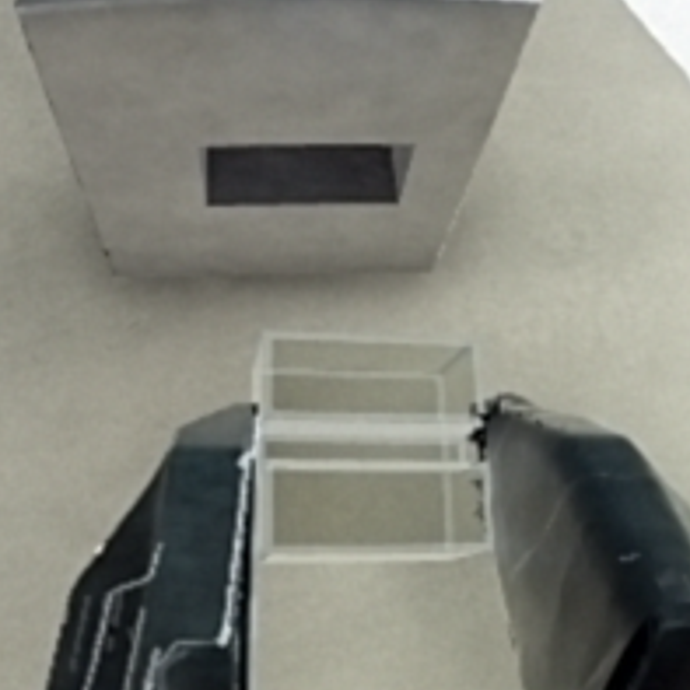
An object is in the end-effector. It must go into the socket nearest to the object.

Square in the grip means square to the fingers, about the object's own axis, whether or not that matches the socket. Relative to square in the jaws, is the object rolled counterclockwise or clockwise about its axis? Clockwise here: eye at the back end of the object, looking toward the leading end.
Clockwise
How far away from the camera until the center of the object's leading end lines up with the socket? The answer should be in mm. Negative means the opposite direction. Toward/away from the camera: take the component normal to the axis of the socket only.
-4.1
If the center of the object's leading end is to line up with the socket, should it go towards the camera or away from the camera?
Towards
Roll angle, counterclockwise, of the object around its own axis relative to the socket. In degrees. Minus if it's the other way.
-6.5
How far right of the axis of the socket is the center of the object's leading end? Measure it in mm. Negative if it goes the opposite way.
+6.4
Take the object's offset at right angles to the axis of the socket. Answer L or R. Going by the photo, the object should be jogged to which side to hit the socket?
L
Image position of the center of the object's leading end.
(361,353)
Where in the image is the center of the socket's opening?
(305,176)
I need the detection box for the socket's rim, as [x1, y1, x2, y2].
[197, 144, 415, 206]
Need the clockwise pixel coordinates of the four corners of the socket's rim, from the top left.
(197,146), (415,144), (398,204), (205,206)
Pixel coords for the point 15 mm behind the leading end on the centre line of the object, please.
(365,461)
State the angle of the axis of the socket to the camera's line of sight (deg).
57.1
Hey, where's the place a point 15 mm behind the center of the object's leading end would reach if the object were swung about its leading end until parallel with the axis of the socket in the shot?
(367,460)
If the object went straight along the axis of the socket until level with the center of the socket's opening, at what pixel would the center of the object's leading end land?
(348,188)
